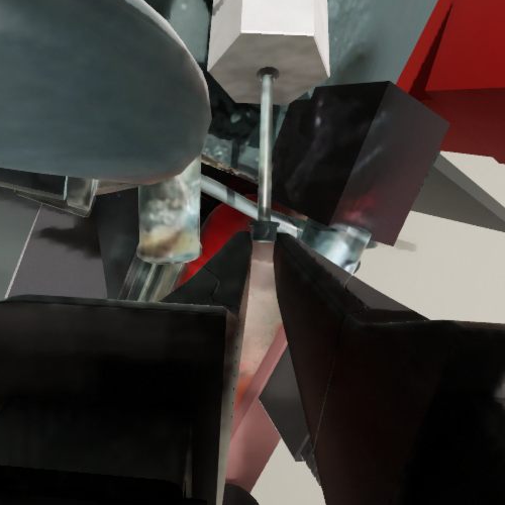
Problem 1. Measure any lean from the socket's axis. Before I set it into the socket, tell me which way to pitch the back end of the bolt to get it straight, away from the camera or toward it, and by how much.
Toward the camera by 4.2°
